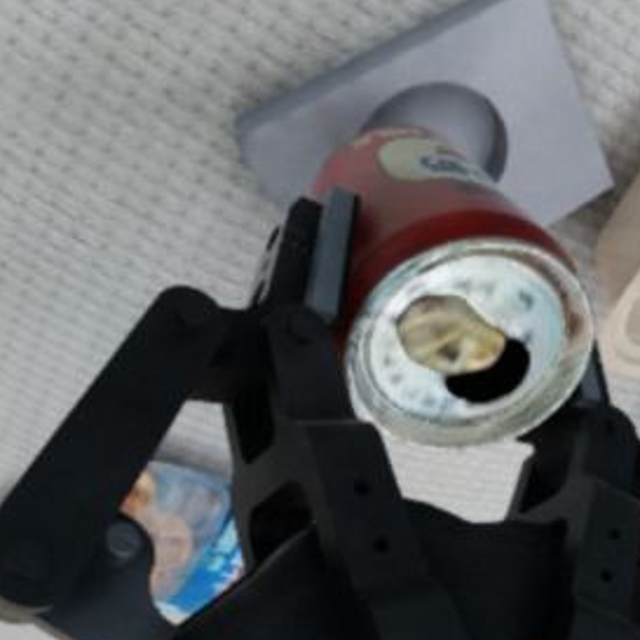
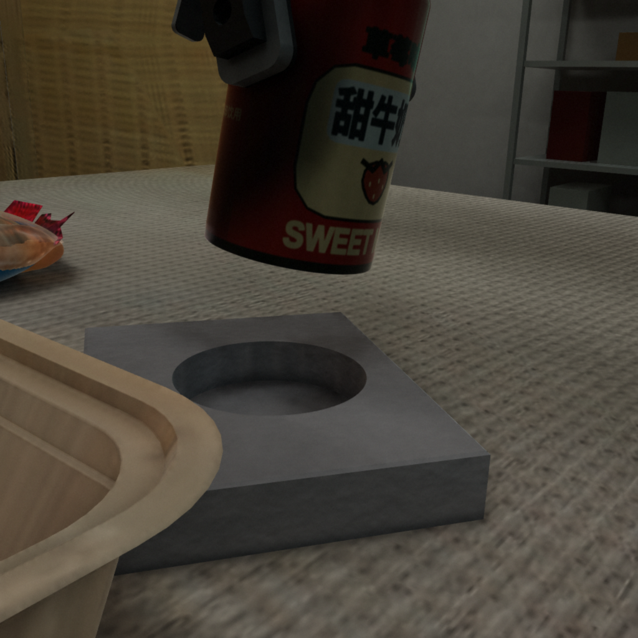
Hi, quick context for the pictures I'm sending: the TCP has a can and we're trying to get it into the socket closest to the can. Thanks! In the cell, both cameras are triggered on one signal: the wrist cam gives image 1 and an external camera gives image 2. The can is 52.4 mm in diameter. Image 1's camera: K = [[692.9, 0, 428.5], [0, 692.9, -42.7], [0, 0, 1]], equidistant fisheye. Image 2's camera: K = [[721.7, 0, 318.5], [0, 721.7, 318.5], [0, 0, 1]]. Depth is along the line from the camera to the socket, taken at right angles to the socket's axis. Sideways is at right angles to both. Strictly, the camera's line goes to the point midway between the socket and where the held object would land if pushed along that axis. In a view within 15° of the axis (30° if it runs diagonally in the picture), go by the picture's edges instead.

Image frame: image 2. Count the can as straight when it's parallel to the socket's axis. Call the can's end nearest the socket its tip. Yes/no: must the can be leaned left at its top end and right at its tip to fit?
yes

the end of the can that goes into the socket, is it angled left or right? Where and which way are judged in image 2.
left

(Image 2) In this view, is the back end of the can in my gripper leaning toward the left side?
No

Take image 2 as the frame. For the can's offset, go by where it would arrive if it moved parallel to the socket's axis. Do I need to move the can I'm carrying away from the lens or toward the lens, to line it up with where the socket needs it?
I need to move it toward the lens.

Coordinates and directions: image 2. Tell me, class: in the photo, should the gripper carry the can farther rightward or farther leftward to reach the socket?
It should carry it farther leftward.

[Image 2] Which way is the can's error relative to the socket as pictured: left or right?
Right
